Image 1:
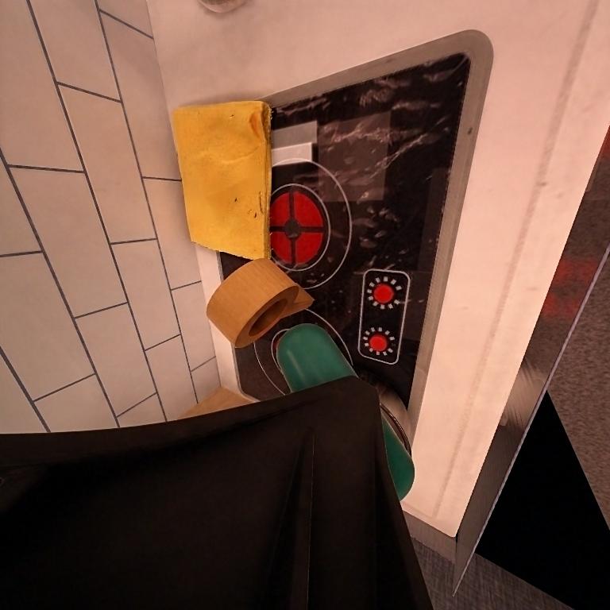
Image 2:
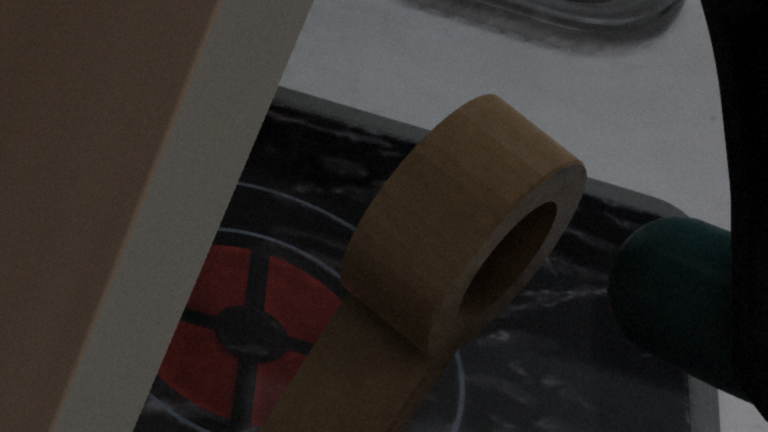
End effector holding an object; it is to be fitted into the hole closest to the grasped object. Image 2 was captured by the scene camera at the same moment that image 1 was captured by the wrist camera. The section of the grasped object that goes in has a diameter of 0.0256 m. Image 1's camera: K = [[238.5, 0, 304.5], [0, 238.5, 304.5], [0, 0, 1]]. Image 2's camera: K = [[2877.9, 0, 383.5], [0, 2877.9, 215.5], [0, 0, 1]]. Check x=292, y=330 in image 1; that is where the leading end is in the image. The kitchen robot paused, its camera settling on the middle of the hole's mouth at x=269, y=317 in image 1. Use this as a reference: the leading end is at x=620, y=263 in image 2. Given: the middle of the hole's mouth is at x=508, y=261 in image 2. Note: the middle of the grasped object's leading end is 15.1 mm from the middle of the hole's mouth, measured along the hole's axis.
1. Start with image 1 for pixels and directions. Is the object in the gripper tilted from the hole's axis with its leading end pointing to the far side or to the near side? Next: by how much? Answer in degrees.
Far side, 13°

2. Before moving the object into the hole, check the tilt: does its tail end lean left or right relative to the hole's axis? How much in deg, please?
Left, 13°

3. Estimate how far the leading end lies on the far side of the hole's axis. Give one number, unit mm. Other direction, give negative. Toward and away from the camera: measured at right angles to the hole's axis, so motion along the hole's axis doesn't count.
-13

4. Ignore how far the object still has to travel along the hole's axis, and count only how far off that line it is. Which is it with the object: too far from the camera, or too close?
Too close to the camera, 13 mm.

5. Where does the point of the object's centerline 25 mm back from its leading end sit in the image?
x=322, y=378

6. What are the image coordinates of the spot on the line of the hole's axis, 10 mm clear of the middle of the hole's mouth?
x=282, y=331

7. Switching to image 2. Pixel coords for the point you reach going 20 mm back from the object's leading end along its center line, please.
x=717, y=304

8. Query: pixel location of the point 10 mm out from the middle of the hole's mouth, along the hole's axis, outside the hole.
x=550, y=295

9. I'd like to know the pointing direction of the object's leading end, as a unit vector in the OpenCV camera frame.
[-0.81, -0.35, 0.47]

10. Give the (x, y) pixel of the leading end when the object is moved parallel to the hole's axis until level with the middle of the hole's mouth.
x=555, y=212

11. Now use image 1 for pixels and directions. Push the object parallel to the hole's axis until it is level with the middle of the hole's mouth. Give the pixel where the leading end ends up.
x=269, y=307

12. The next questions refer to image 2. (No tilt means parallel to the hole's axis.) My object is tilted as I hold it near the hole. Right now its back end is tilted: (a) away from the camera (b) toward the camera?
b

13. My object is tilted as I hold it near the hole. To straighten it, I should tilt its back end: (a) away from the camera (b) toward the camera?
a

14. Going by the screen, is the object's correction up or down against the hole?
The correction is down on the screen.

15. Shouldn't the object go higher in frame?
No
